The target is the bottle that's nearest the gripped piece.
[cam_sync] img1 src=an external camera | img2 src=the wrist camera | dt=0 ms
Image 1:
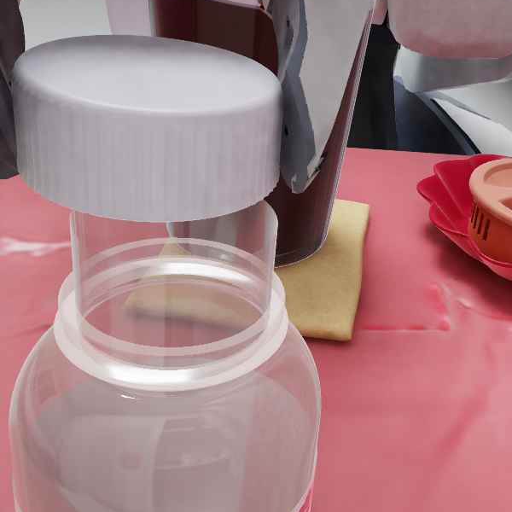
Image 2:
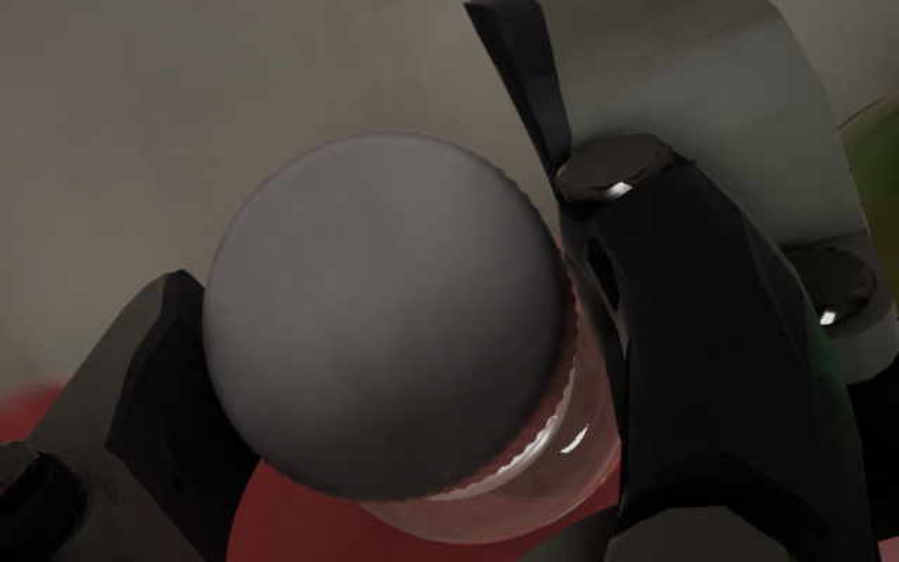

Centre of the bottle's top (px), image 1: (177, 289)
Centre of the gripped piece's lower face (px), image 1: (156, 166)
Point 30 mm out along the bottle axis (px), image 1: (180, 148)
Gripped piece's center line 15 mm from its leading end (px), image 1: (156, 84)
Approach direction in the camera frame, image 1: [-0.19, 0.86, 0.48]
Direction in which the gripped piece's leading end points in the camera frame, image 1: [-0.18, 0.86, 0.47]
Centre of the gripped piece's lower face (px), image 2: (411, 326)
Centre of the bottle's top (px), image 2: (430, 358)
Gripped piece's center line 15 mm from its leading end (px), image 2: (378, 311)
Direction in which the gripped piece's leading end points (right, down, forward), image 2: [0.20, 0.16, 0.97]
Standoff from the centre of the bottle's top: 26.6 mm
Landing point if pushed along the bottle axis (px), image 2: (452, 348)
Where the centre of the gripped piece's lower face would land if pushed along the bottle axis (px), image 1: (156, 291)
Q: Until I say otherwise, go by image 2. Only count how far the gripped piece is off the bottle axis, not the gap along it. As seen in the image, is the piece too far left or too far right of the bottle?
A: Too far right
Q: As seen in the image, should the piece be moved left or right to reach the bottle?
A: Left
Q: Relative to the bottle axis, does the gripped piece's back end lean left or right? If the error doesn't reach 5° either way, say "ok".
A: ok
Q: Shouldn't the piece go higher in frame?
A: No
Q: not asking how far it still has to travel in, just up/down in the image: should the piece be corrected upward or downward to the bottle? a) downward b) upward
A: a
